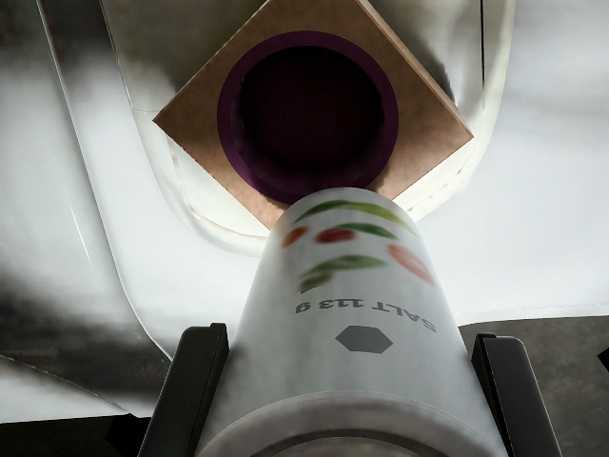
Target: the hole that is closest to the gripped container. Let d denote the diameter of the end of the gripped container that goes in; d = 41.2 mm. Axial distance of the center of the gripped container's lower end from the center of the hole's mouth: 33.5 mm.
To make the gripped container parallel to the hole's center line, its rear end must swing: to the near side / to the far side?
Far side
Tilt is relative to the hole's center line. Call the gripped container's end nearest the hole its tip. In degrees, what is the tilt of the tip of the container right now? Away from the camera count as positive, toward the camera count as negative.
+10°
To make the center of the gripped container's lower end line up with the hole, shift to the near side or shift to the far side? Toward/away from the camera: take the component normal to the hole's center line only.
Near side
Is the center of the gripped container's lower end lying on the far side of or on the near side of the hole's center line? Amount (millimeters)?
25.1 mm to the far side
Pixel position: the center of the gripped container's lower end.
(344, 266)
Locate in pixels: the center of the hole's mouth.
(307, 124)
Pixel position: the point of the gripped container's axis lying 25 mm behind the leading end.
(345, 311)
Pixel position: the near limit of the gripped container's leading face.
(350, 186)
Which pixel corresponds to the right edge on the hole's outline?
(384, 129)
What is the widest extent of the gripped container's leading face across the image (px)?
164
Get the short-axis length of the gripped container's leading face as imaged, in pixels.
151
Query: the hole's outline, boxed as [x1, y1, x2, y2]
[230, 45, 384, 195]
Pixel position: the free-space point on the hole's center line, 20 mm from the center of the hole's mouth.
(302, 150)
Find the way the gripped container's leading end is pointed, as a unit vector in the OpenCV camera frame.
[0.05, -0.32, 0.95]
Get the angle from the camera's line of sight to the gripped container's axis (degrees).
22
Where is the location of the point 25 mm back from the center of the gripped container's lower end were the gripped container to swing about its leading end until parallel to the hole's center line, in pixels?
(344, 327)
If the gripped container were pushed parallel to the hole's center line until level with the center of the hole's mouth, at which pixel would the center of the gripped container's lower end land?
(344, 207)
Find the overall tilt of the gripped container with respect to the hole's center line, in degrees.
10
